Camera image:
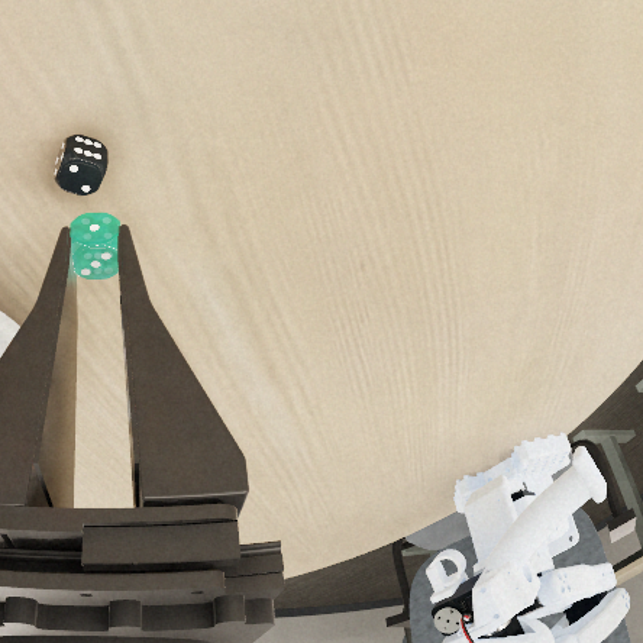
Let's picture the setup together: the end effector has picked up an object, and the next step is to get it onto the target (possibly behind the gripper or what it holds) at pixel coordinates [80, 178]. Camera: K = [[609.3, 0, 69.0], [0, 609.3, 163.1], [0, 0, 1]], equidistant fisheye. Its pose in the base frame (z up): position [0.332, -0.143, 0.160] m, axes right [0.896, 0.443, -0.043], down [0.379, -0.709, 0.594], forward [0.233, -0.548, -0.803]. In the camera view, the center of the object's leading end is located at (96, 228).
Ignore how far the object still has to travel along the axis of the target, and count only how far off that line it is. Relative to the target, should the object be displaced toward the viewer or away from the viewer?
Toward the viewer

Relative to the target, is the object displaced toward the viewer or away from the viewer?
Away from the viewer

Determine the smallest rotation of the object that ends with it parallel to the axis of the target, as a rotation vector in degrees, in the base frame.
[-1, 0, 0]

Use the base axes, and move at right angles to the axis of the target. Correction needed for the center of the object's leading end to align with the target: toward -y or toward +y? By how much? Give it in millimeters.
+y, 1.6 mm

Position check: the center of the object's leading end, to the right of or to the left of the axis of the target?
Right

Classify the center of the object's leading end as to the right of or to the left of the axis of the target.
Right

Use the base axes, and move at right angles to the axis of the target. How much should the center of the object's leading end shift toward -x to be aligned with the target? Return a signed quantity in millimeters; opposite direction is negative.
6.8

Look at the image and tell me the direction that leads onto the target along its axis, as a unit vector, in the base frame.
[0.00, 0.00, -1.00]

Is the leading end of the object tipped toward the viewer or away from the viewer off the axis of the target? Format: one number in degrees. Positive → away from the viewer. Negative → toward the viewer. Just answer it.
-1

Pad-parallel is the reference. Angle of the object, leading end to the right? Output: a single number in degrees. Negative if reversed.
0
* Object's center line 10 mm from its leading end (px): (96, 253)
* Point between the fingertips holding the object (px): (99, 240)
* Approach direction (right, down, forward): [0.04, -0.59, 0.80]
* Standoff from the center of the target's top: 17.2 mm
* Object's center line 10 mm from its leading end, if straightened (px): (96, 253)
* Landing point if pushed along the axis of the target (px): (97, 190)
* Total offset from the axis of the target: 7.0 mm
